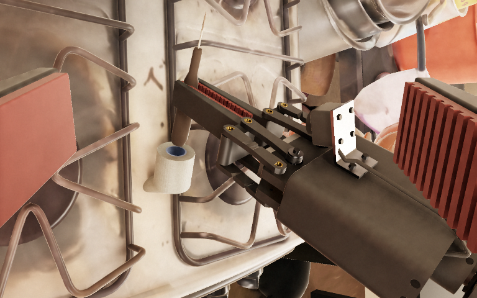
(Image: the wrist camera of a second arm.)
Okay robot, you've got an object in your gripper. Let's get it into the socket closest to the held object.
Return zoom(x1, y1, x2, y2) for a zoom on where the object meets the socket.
zoom(110, 70, 210, 170)
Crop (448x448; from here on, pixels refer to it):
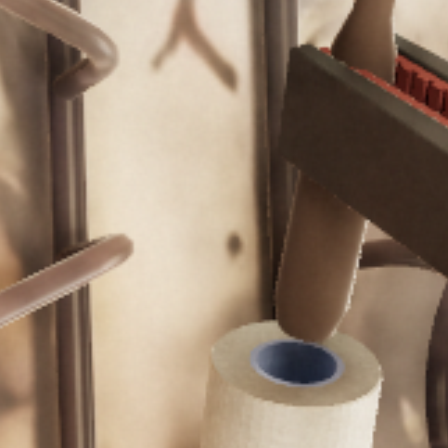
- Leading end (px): (305, 327)
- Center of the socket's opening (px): (297, 362)
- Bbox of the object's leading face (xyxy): [275, 309, 335, 346]
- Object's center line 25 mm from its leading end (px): (326, 226)
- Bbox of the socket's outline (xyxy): [256, 342, 337, 383]
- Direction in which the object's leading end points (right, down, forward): [-0.25, 0.78, 0.57]
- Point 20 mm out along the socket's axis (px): (308, 277)
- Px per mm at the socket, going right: 4.9
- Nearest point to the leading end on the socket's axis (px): (302, 321)
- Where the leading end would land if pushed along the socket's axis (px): (299, 369)
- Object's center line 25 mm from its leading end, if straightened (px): (320, 217)
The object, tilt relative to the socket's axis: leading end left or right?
Left
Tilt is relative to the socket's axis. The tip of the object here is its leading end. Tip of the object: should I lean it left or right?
Right.
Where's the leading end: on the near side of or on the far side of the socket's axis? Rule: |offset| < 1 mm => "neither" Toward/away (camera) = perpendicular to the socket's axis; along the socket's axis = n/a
Near side
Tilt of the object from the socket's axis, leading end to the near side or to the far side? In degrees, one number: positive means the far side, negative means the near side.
7
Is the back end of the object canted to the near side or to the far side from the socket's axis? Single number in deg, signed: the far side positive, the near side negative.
-7
